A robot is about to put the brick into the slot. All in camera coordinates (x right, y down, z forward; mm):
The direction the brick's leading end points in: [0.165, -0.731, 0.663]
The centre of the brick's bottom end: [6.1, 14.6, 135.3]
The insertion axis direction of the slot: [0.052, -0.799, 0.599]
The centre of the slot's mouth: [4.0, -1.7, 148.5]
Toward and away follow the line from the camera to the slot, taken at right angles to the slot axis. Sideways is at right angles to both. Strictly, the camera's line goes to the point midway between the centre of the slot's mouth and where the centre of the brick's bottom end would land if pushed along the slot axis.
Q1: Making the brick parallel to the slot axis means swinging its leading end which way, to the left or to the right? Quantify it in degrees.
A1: 6.5° left
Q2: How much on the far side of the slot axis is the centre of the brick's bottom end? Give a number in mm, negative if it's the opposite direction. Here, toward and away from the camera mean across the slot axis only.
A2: -1
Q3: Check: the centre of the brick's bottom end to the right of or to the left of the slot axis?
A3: Right
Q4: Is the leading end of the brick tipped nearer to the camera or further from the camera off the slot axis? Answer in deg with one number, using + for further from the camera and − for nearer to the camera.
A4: 5.4
